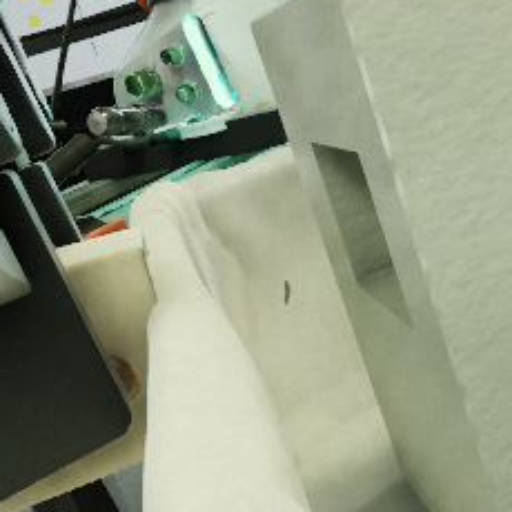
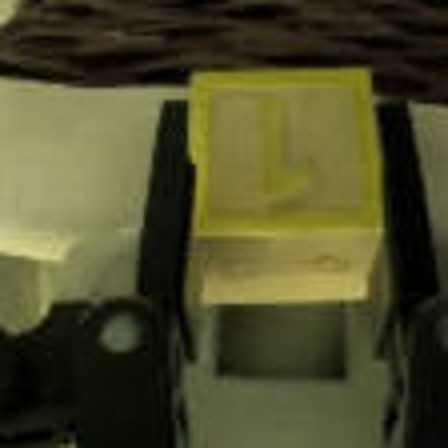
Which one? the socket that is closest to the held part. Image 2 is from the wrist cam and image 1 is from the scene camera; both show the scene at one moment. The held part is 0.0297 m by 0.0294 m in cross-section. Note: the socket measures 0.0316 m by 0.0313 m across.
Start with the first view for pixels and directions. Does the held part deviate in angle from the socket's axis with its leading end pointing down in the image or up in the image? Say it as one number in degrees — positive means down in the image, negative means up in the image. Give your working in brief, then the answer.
Leading end at (165, 321)
10 mm back along its center line: (98, 343)
If it were straight, that would be at (100, 349)
The difference has a component of 5.5 px up in the image
At about 6.44 px/mm, that's 5.5 / 6.44 = 0.9 mm
Its back end leans asin(0.9 / 10) = 5° that way, so its leading end points down in the image
So: 5

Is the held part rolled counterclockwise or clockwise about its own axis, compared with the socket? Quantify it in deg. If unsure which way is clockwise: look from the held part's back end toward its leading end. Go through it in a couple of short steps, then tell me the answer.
Across its leading end, its midline runs from (141, 233) to (189, 407)
Matched to the socket, that would run from (141, 234) to (189, 405)
So it's rolled about 4° counterclockwise
So: Counterclockwise, 4°

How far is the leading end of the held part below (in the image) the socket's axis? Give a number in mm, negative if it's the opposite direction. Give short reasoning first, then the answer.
Leading end at (165, 321), socket at (358, 228)
Gap along the axis ≈ 35.1 mm
Pushed straight in, it lands at (364, 239)
Its miss has a component of 12.6 px down in the image
Scale that way ≈ 5.53 px/mm
Offset = 12.6 / 5.53 = 2.3 mm
So: 2.3
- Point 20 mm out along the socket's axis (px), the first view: (251, 271)
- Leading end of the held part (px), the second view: (281, 229)
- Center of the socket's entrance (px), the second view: (284, 314)
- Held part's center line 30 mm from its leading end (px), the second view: (284, 145)
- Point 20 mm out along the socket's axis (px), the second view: (287, 274)
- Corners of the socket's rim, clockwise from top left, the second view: (219, 250), (353, 255), (355, 381), (208, 376)
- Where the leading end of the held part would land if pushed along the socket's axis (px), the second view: (276, 306)

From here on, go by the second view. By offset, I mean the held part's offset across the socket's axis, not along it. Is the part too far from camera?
Yes
